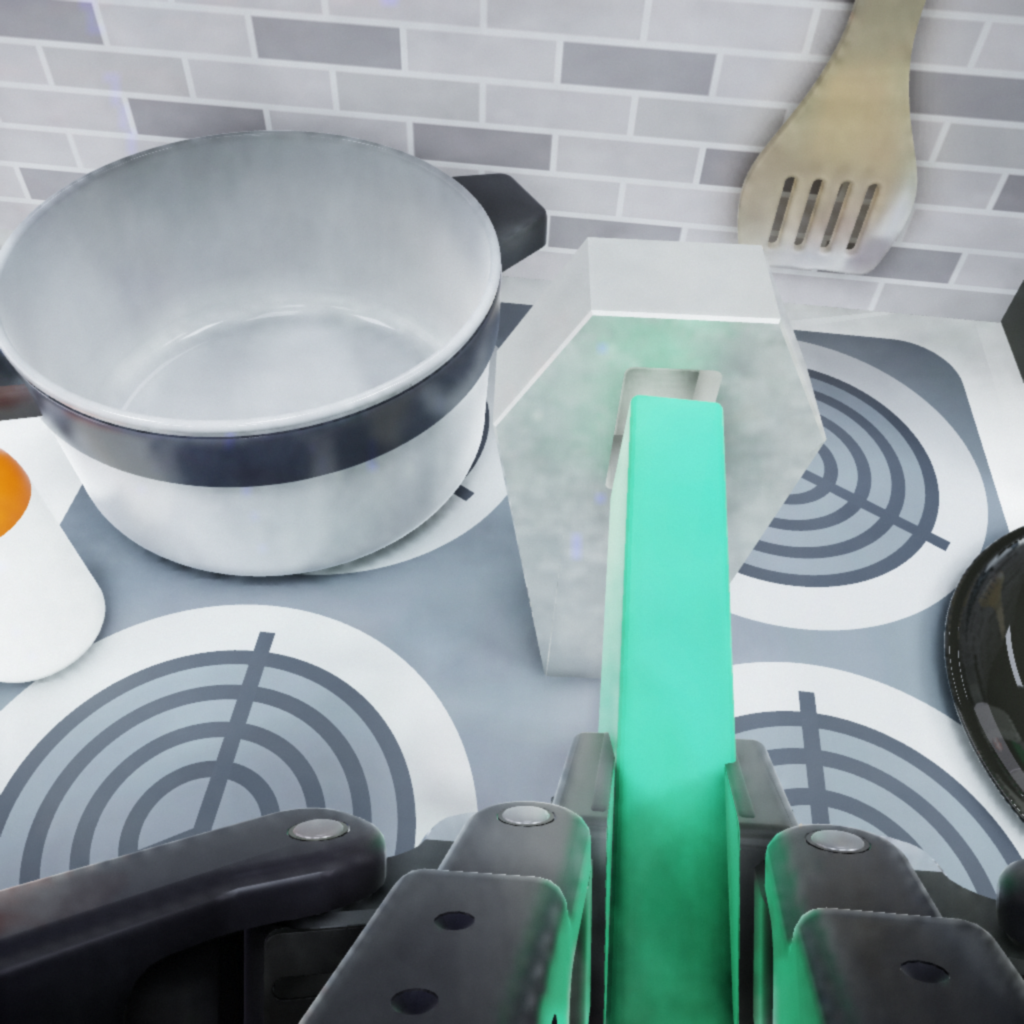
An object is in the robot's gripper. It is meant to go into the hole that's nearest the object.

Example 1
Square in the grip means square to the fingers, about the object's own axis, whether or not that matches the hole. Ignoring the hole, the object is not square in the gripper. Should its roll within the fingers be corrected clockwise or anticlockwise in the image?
Anticlockwise
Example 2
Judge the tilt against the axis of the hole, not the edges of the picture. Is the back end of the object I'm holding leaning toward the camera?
No.
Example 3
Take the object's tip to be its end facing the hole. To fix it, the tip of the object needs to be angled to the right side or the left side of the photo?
It needs to be angled to the left side.
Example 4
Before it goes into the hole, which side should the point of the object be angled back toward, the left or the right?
It should be angled back toward the left.
